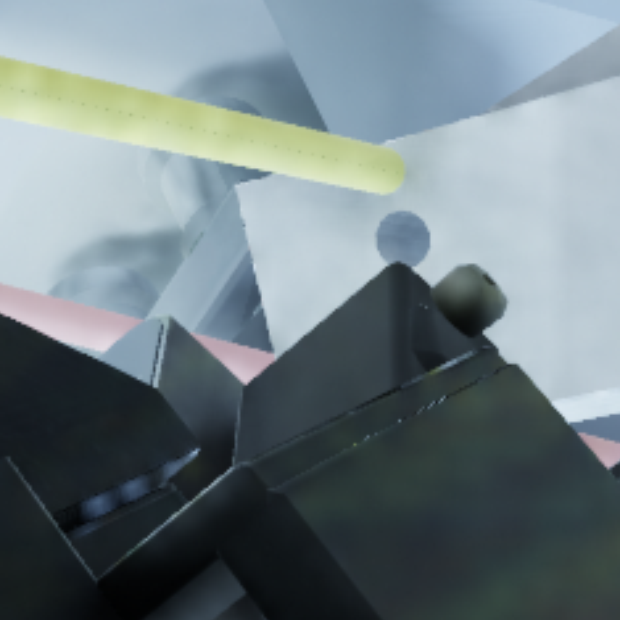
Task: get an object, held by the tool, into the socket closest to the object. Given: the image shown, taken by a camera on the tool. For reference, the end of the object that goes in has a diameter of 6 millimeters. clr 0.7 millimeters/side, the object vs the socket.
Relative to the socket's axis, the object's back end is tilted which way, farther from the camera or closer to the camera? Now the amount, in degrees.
0 deg

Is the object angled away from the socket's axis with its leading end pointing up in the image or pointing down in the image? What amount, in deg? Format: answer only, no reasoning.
1 deg down

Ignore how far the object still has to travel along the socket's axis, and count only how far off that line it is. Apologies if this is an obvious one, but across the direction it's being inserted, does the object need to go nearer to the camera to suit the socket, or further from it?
nearer

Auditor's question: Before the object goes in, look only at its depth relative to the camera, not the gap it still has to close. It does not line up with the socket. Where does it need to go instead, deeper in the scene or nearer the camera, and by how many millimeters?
Nearer the camera, 1.6 mm

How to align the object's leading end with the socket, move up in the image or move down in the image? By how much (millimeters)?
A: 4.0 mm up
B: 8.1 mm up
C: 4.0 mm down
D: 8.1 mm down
D
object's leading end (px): (382, 170)
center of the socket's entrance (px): (402, 239)
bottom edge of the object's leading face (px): (379, 194)
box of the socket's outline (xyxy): [375, 210, 430, 269]
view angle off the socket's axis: 25 deg
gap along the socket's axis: 4.4 mm
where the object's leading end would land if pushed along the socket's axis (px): (397, 173)
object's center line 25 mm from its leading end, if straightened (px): (288, 153)
